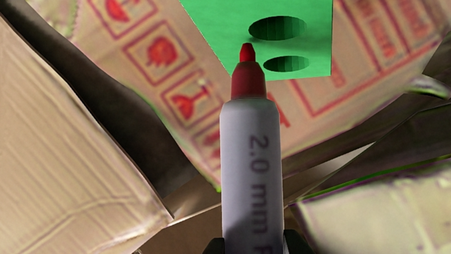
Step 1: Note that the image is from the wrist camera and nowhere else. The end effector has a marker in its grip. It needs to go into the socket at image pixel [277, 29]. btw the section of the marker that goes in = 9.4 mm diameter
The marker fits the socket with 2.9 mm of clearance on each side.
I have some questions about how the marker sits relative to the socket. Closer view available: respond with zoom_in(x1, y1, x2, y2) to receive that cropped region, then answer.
zoom_in(190, 0, 370, 180)
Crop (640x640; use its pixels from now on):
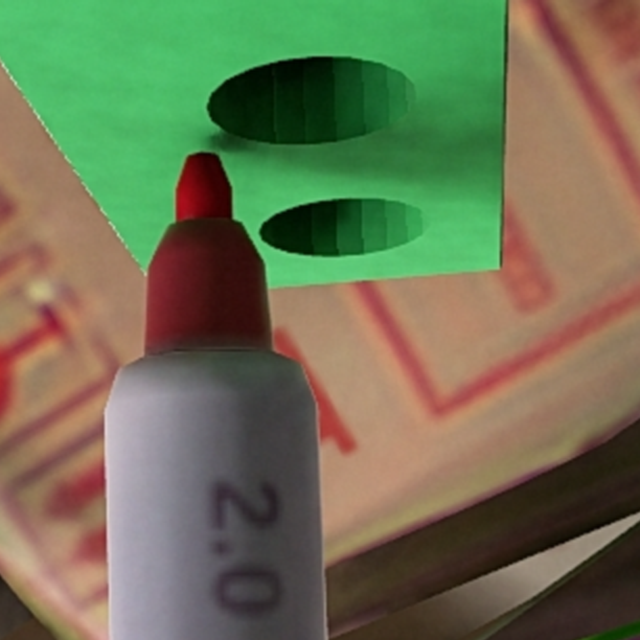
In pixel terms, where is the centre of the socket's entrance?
x=310, y=103
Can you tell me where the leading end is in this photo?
x=202, y=151
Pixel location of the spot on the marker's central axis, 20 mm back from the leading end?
x=210, y=409
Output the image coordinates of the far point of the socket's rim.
x=308, y=144
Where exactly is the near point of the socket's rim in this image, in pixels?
x=313, y=56
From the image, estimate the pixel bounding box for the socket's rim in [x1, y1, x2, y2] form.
[206, 56, 415, 144]
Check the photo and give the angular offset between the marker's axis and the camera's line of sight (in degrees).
73
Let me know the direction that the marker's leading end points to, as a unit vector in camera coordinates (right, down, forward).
[-0.03, -0.99, 0.12]
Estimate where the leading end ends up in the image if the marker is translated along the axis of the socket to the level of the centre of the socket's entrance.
x=202, y=140
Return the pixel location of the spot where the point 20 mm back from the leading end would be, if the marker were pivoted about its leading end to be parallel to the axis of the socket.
x=208, y=404
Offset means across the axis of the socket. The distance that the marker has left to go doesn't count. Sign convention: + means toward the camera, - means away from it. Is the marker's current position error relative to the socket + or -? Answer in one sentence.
The error is -.
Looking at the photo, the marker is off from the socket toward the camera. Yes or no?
No
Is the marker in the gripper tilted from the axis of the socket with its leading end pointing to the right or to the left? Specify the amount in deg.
0°
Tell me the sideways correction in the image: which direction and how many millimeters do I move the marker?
Right, 8.2 mm
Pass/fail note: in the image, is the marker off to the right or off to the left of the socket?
Off to the left
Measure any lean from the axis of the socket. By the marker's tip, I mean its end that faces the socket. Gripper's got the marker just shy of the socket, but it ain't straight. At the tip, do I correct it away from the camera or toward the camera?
Away
